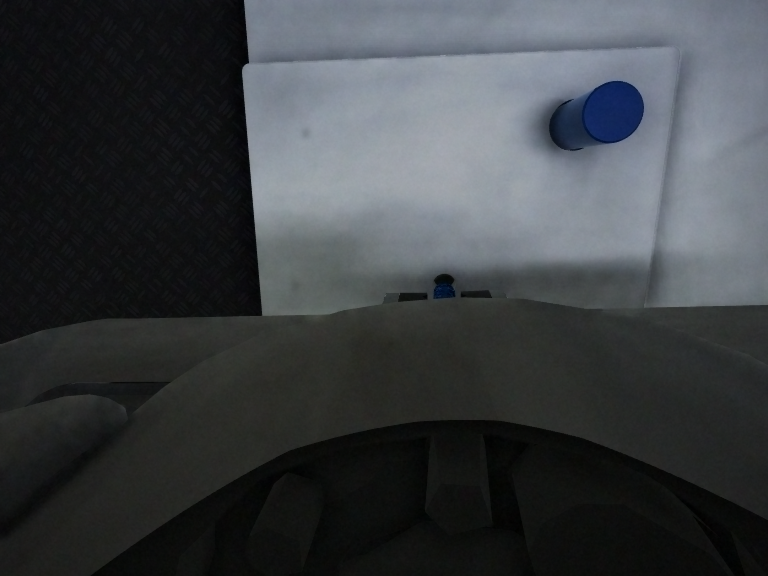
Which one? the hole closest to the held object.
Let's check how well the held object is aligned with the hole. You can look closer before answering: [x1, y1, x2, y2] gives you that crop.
[400, 240, 500, 340]
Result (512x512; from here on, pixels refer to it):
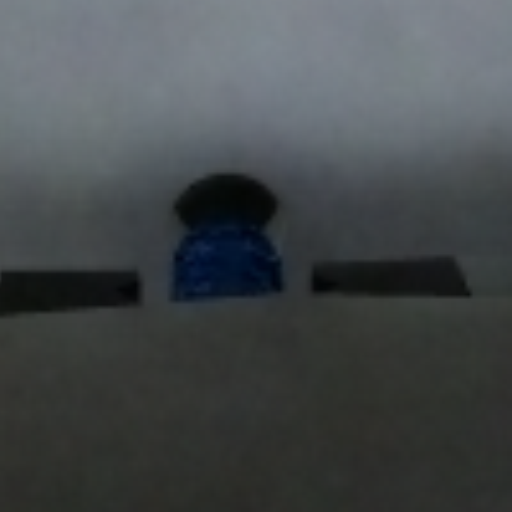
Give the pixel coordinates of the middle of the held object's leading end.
(226, 267)
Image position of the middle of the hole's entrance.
(227, 231)
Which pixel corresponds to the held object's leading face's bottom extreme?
(224, 316)
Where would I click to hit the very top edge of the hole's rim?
(229, 175)
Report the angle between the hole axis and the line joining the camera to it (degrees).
14 deg
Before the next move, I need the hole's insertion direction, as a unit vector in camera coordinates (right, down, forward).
[0.12, -0.25, 0.96]
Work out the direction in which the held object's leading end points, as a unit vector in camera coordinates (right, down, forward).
[0.11, -0.43, 0.90]
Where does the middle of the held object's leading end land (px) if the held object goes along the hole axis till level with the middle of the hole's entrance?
(226, 254)
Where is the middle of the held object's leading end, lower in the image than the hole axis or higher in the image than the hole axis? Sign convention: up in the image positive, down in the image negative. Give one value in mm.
-2
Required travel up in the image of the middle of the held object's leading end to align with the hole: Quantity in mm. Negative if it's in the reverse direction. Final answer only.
2
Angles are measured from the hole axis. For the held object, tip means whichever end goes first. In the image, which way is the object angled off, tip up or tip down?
Tip up
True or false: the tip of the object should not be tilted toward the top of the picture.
True
